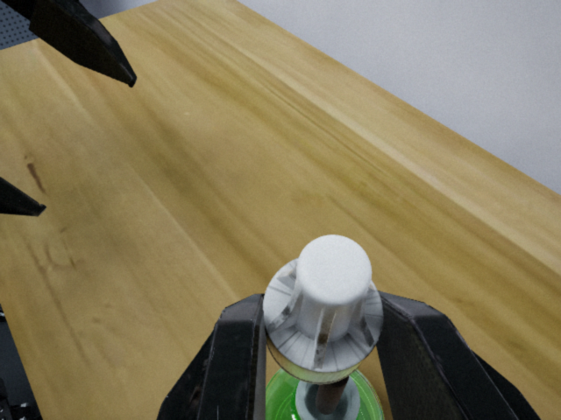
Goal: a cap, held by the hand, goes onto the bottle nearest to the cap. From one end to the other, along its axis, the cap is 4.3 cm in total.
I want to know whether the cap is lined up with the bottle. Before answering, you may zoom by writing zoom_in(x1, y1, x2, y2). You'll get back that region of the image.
zoom_in(240, 240, 420, 420)
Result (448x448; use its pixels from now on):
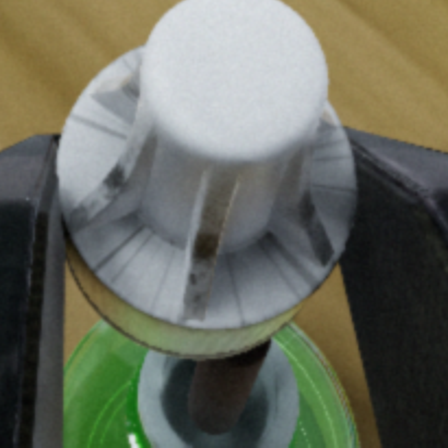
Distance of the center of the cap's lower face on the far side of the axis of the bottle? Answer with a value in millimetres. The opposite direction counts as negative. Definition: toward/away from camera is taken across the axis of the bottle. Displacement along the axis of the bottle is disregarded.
8.0
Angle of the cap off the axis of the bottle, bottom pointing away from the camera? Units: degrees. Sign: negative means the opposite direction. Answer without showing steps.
9
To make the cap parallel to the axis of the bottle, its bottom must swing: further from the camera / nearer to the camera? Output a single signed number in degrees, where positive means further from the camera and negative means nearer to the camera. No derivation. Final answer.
-9
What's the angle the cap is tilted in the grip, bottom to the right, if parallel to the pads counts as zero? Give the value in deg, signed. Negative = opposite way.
0
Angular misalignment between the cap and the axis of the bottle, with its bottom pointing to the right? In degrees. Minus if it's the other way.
-2
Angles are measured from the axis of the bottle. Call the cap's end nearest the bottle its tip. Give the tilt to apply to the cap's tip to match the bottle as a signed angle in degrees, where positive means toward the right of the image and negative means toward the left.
+2°
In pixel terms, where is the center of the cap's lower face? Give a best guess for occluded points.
(192, 215)
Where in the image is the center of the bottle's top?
(239, 331)
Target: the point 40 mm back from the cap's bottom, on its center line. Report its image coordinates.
(232, 79)
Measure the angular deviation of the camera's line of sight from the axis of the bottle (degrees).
19°
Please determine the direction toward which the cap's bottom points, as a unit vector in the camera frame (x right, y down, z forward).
[0.01, 0.50, 0.86]
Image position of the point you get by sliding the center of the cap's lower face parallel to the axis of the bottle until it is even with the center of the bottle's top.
(188, 240)
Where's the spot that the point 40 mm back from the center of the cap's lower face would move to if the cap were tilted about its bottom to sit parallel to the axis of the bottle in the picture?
(230, 2)
